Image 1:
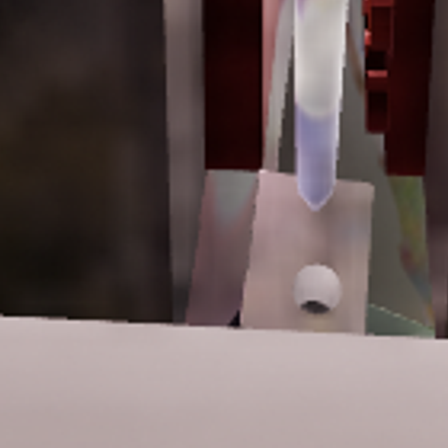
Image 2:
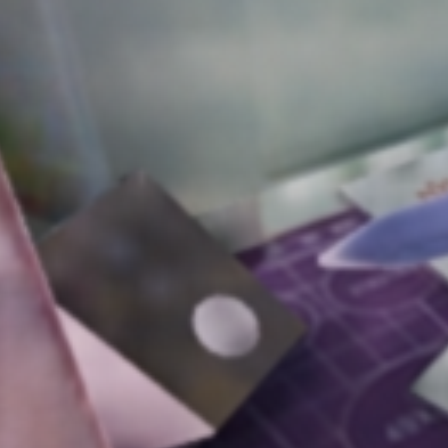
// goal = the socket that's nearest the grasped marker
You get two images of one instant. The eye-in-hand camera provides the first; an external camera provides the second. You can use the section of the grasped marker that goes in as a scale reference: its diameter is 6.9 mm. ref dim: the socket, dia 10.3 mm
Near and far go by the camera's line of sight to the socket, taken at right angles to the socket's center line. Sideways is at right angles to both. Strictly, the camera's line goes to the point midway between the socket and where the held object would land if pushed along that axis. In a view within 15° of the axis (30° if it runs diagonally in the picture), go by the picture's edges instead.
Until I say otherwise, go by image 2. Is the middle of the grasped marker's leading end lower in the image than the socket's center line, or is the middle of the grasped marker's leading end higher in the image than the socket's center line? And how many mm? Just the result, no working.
higher, 2.3 mm
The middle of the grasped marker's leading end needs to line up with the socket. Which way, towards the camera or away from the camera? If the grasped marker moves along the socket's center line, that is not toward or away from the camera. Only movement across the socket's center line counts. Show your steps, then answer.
Image 2: leading end at (323, 261), socket at (227, 326)
Image 1: leading end at (315, 207), socket at (316, 289)
Let g be the gap along the axis, d the offset away from image 2's camera, and s the offset downward in image 2
s ≈ -2.3 mm
In image 2 it looks 14.8 mm out along the axis: 0.49 g + 0.87 d + 0.01 s = 14.8
In image 1 it looks -1.8 mm across the axis (right is positive): 0.96 d - 0.27 s = -1.8
Solving: g = 34.7 mm, d = -2.5 mm
=> away
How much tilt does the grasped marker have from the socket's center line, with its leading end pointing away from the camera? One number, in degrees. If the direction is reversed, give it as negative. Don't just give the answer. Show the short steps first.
If it were straight, the grasped marker would be seen about 36° from end-on
It's seen about 38° from end-on
Its back end leans 38 - 36 = 2° away from the camera, so its leading end points towards the camera
=> -2
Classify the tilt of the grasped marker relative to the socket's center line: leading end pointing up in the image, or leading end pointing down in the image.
up
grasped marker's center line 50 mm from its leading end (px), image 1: (317, 112)
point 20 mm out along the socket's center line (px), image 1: (320, 253)
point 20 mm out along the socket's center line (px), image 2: (290, 296)
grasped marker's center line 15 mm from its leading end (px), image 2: (396, 240)
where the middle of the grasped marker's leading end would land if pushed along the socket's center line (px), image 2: (205, 320)
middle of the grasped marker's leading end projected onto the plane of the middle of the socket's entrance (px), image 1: (309, 274)
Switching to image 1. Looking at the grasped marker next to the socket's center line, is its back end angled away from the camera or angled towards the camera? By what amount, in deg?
towards, 6 deg
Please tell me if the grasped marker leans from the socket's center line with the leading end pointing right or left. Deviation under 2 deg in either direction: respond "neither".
neither
